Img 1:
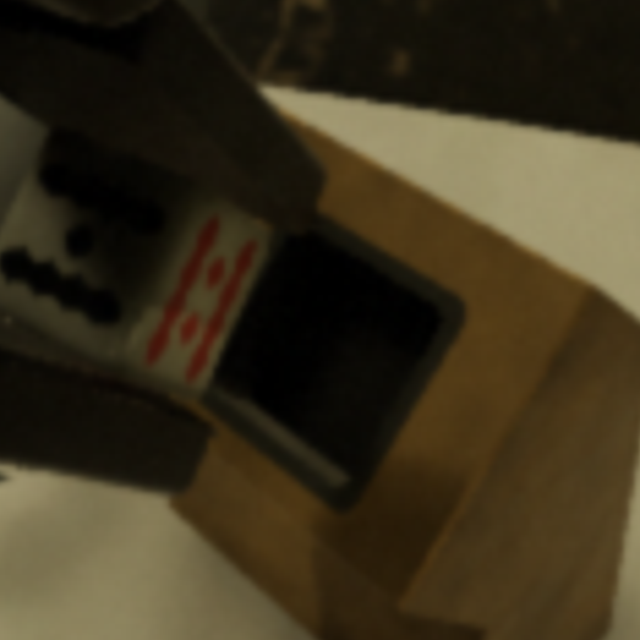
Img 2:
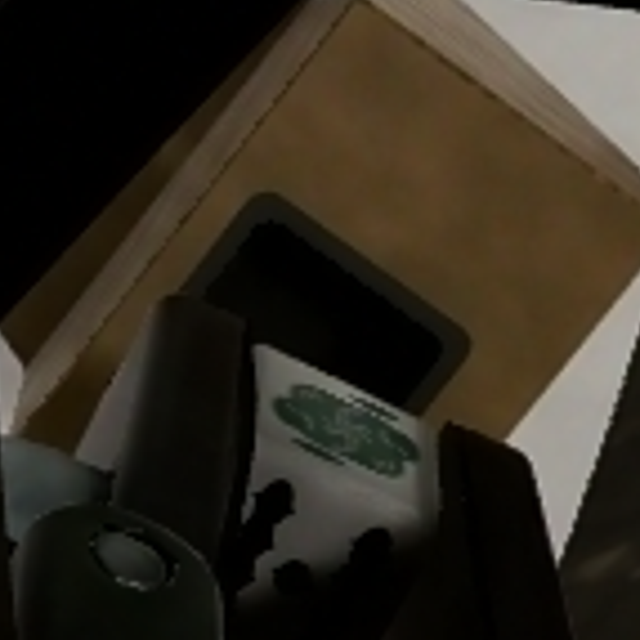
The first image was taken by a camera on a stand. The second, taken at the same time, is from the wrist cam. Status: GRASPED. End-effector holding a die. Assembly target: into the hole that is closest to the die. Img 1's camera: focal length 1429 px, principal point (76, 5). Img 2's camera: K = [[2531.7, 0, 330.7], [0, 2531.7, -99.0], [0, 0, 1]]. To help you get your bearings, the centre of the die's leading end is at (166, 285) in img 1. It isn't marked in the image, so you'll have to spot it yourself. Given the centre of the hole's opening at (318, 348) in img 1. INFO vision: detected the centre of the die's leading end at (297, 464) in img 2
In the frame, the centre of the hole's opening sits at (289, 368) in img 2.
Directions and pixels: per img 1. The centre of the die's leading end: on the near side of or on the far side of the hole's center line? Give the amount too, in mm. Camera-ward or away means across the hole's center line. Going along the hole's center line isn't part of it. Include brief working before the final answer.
Img 1: leading end at (166, 285), hole at (318, 348)
Img 2: leading end at (297, 464), hole at (289, 368)
Let g be the gap along the axis, d the offset away from img 1's camera, and s the offset downward in img 1
s ≈ 0.6 mm
In img 1 it looks 13.9 mm out along the axis: 0.49 g + 0.87 d = 13.9
In img 2 it looks 7.1 mm out along the axis: 0.33 g - 0.81 d - 0.48 s = 7.1
Solving: g = 25.9 mm, d = 1.4 mm
So: far side, 1.4 mm
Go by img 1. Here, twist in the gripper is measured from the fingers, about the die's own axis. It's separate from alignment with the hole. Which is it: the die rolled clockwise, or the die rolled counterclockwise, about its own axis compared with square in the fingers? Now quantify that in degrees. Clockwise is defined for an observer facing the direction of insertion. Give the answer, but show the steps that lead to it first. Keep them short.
Across its leading end, its midline runs from (126, 370) to (204, 202)
Square in the fingers, that would run from (127, 370) to (203, 201)
So it's rolled about 1° clockwise
So: clockwise, 1°
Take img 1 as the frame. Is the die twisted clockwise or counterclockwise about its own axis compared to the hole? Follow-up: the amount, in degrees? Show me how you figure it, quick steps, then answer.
Across its leading end, its midline runs from (126, 370) to (204, 202)
Matched to the hole, that would run from (115, 363) to (216, 208)
So it's rolled about 9° counterclockwise
So: counterclockwise, 9°
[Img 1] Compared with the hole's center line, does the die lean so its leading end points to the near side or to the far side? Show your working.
Leading end at (166, 285)
10 mm back along its center line: (113, 256)
If it were straight, that would be at (101, 255)
The difference has a component of 10.6 px to the near side
At about 9.65 px/mm, that's 10.6 / 9.65 = 1.1 mm
Its back end leans asin(1.1 / 10) = 6° that way, so its leading end points to the far side
So: far side
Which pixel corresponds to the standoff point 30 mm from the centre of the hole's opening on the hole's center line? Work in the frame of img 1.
(156, 272)
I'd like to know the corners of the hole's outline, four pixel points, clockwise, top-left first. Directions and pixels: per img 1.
(297, 219), (447, 313), (340, 491), (199, 380)
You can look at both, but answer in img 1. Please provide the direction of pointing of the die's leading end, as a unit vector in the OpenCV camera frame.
[0.48, 0.39, 0.78]
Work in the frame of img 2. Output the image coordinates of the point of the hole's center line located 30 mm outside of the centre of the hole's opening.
(296, 506)
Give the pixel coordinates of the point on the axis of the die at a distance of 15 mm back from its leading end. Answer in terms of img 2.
(297, 568)
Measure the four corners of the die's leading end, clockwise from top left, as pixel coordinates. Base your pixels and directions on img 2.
(252, 332), (442, 424), (341, 592), (153, 504)
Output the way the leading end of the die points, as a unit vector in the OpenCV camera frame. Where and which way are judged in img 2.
[-0.01, -0.27, 0.96]
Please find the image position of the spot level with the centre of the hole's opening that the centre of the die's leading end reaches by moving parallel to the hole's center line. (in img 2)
(290, 350)
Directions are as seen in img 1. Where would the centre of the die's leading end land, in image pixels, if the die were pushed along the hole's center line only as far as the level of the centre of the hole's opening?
(303, 348)
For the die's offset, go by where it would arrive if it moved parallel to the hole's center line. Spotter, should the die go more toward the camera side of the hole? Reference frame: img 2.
No
